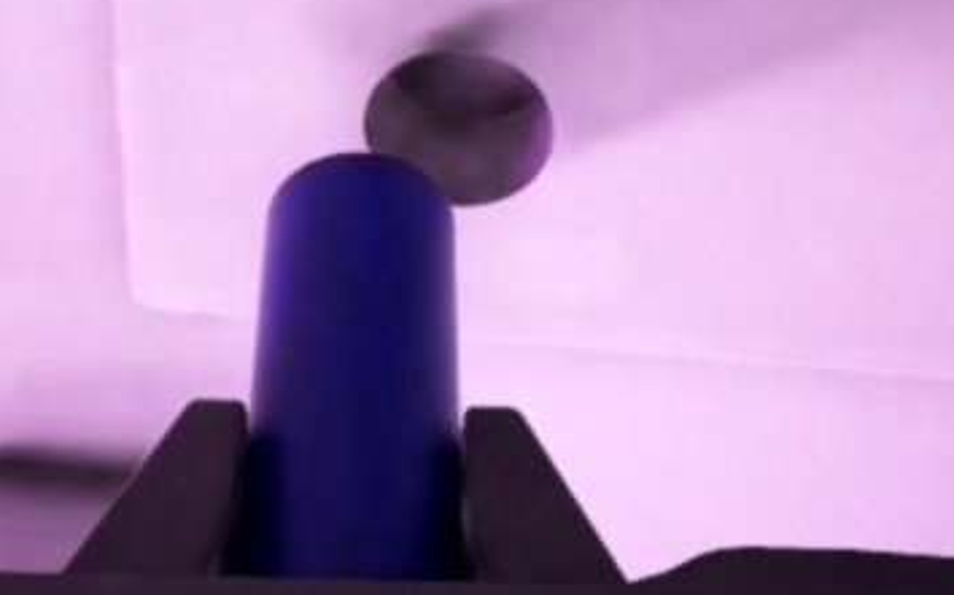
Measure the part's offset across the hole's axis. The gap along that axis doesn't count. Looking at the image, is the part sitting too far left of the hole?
Yes
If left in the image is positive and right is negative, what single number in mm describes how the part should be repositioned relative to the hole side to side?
-7.1 mm
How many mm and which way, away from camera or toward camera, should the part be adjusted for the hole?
2.9 mm toward the camera.
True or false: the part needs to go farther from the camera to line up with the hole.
False
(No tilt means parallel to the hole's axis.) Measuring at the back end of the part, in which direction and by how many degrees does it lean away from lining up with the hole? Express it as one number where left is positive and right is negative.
-4.8°
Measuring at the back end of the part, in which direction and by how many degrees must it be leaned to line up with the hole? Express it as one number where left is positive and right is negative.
+4.8°
